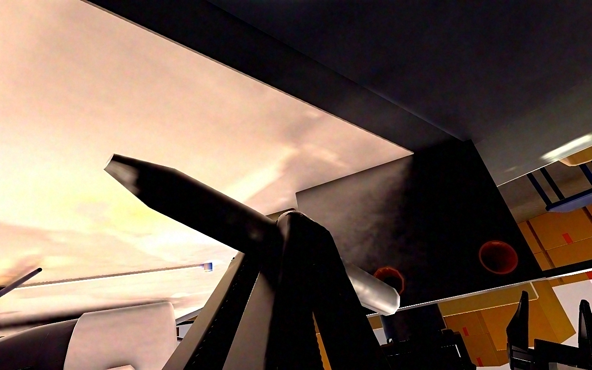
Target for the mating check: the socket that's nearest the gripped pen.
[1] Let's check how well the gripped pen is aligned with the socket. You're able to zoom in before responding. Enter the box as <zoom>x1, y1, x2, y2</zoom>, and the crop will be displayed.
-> <zoom>310, 230, 450, 370</zoom>
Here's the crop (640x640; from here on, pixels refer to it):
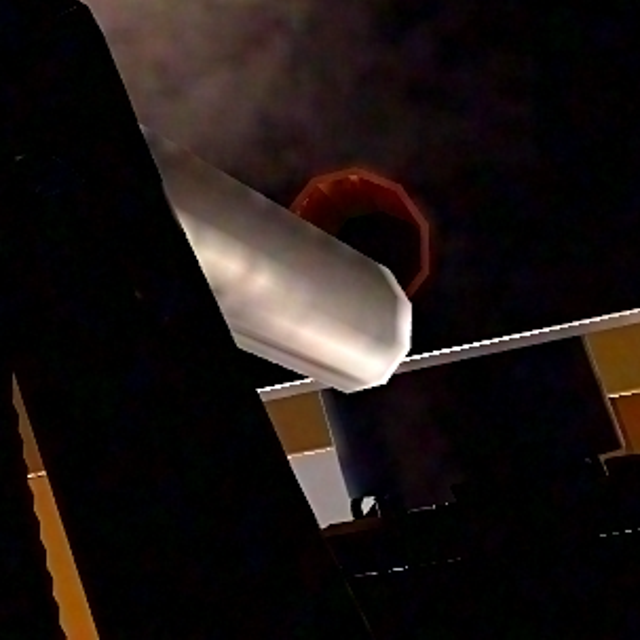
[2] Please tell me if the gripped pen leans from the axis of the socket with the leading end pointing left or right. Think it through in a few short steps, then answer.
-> Leading end at [350, 323]
10 mm back along its center line: [280, 287]
If it were straight, that would be at [336, 317]
The difference has a component of 54.6 px left
At about 15.13 px/mm, that's 54.6 / 15.13 = 3.6 mm
Its back end leans asin(3.6 / 10) = 21° that way, so its leading end points right
=> Right
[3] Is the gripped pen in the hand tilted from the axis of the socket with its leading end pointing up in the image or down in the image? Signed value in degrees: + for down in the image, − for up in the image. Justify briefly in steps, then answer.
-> Leading end at [350, 323]
10 mm back along its center line: [280, 287]
If it were straight, that would be at [336, 317]
The difference has a component of 31.4 px up in the image
At about 15.81 px/mm, that's 31.4 / 15.81 = 2.0 mm
Its back end leans asin(2.0 / 10) = 12° that way, so its leading end points down in the image
=> +12
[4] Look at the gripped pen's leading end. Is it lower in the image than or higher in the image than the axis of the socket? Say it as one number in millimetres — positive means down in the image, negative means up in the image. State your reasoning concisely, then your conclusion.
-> Leading end at [350, 323], socket at [355, 242]
Gap along the axis ≈ 14.3 mm
Pushed straight in, it lands at [367, 329]
Its miss has a component of 88.1 px down in the image
Scale that way ≈ 12.88 px/mm
Offset = 88.1 / 12.88 = 6.8 mm
=> +6.8
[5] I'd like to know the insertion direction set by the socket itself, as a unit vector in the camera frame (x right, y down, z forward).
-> [0.35, 0.37, 0.86]
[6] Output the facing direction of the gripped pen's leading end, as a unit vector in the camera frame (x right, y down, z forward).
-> [0.66, 0.47, 0.59]
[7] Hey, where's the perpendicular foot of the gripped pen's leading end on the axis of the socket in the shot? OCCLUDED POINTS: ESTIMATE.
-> [338, 225]
